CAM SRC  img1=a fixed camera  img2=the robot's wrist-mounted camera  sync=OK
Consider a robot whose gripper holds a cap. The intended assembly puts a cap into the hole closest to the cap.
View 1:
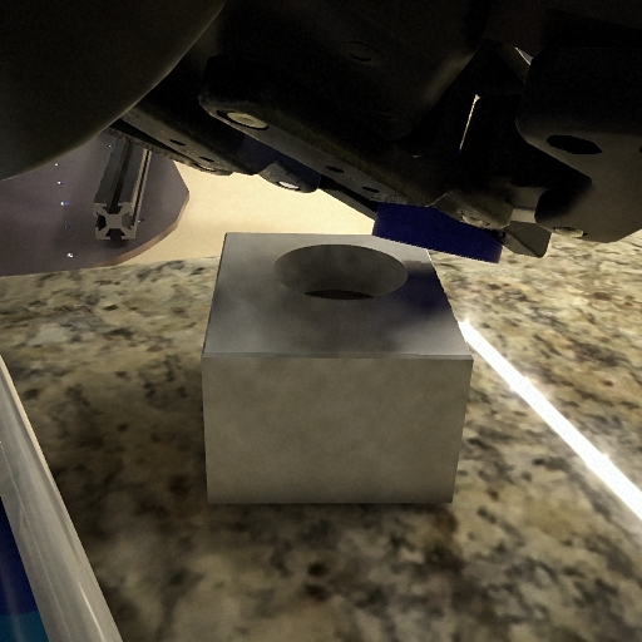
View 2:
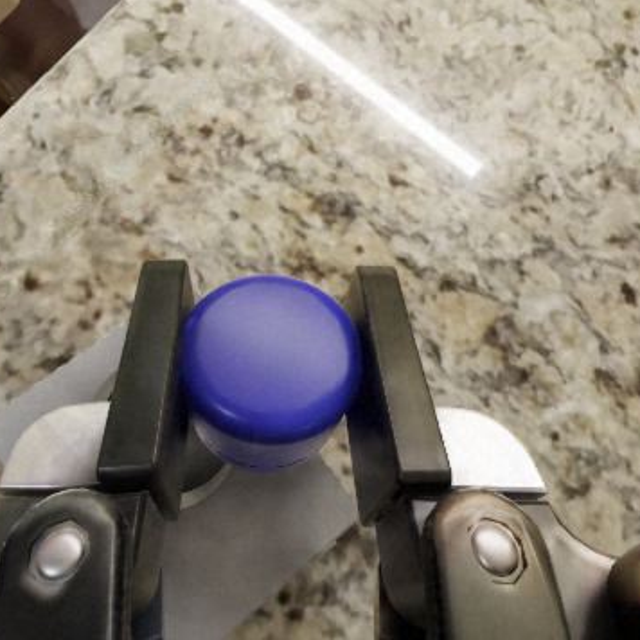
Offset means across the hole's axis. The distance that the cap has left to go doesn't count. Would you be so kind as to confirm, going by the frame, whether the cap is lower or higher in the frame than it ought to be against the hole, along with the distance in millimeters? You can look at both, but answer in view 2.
Higher, 7.6 mm
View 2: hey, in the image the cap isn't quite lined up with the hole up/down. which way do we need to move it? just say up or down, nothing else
down
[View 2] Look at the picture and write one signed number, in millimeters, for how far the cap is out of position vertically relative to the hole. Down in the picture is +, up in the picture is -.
-7.6 mm
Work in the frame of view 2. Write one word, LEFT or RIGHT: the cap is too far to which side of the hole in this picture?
RIGHT
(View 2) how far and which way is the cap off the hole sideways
20.6 mm right
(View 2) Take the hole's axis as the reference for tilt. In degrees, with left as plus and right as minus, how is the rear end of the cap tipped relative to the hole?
+2.7°
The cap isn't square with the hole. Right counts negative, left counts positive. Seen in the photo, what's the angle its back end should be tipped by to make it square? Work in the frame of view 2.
-2.7°
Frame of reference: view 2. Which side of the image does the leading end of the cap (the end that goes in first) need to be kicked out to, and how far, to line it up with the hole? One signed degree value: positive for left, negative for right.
2.7°
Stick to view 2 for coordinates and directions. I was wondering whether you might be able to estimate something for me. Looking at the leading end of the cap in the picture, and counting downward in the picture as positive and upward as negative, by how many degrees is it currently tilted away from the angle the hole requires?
+23.6°
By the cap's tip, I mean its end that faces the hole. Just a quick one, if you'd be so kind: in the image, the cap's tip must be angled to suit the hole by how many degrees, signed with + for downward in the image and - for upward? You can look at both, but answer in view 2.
-23.6°
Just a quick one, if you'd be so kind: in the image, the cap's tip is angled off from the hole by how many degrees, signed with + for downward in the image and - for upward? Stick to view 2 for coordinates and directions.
+23.6°
